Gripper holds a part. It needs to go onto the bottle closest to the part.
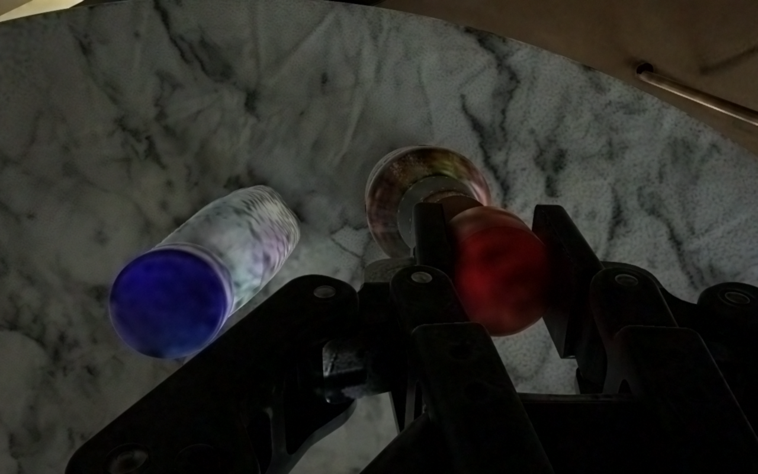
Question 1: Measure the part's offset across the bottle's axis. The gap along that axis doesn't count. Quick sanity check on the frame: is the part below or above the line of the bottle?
Below
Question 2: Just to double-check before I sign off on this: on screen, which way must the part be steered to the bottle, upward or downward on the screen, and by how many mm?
Upward, 3.7 mm
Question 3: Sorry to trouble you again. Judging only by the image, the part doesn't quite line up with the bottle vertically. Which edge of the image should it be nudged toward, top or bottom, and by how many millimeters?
Top, 3.7 mm
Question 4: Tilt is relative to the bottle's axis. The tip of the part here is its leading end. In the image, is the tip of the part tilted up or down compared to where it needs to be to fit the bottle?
up
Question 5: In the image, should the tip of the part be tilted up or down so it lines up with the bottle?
down
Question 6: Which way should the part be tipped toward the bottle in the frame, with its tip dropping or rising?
dropping
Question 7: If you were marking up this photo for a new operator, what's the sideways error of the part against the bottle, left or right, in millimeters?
Right, 4.8 mm
